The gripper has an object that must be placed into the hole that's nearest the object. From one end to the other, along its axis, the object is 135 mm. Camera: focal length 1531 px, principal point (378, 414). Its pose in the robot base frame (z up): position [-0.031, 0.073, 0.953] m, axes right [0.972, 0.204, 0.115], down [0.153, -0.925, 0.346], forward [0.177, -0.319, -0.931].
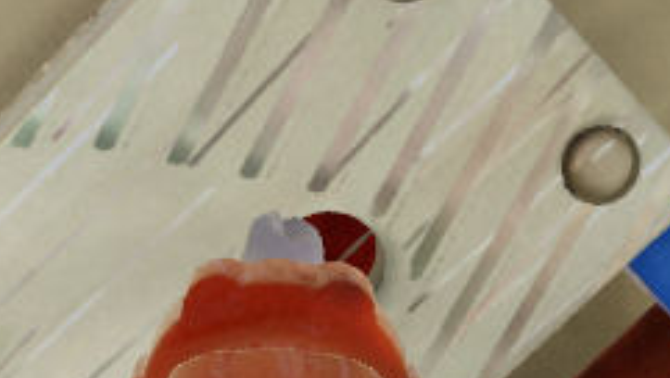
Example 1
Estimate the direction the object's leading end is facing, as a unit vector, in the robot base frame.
[0.05, 0.02, -1.00]

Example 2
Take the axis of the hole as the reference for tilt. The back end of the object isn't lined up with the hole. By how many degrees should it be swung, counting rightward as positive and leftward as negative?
+3°

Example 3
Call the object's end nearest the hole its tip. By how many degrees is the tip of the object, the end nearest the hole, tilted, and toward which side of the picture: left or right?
3° to the right
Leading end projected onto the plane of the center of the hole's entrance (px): (275, 207)
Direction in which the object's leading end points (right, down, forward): [-0.06, -0.36, 0.93]
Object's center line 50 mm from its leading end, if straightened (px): (310, 356)

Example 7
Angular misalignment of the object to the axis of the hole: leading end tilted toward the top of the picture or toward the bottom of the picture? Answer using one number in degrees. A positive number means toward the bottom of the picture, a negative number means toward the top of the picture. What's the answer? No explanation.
-1
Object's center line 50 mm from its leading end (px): (279, 362)

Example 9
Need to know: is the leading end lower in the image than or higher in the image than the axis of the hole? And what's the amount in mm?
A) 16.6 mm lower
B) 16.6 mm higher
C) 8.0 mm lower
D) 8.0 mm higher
D

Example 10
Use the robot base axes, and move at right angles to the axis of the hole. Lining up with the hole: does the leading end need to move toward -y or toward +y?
-y
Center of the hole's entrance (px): (328, 266)
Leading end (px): (280, 229)
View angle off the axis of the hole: 16°
